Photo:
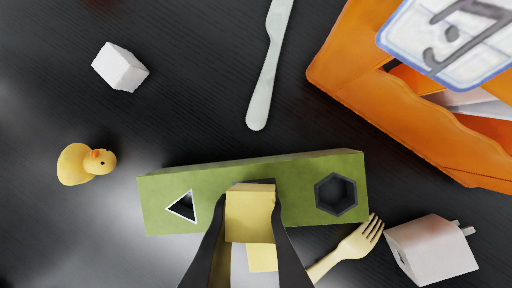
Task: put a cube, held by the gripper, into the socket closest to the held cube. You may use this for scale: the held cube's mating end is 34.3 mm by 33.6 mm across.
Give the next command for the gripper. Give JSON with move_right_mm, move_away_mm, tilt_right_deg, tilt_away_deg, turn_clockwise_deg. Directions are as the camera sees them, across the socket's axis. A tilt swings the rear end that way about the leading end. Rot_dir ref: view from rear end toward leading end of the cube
{"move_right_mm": -0.1, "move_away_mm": 0.3, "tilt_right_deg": 2, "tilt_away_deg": 8, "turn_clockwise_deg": -7}
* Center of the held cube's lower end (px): [256, 203]
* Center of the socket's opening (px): [256, 201]
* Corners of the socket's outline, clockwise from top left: [234, 184], [273, 180], [278, 218], [239, 221]
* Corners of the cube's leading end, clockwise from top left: [236, 182], [275, 184], [275, 224], [236, 221]
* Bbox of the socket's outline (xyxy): [234, 180, 278, 221]
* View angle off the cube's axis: 16°
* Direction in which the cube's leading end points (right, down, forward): [0.10, 0.08, 0.99]
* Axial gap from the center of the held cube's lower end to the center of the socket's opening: 4.1 mm
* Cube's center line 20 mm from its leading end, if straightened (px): [253, 214]
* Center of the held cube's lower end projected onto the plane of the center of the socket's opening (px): [256, 201]
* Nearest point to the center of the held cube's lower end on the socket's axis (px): [255, 203]
